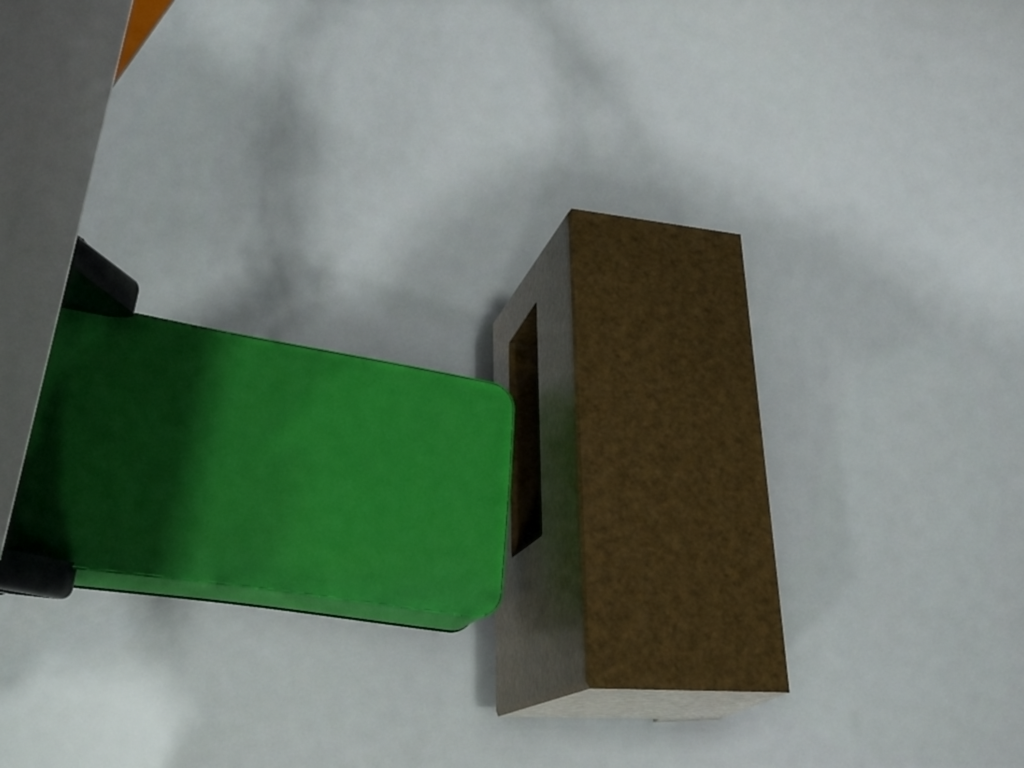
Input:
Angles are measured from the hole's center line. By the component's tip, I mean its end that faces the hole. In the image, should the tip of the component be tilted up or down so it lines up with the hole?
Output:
up
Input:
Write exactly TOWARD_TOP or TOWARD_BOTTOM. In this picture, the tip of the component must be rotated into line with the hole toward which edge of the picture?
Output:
TOWARD_TOP
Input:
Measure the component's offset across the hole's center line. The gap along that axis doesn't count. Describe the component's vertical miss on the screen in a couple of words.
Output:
Too far down
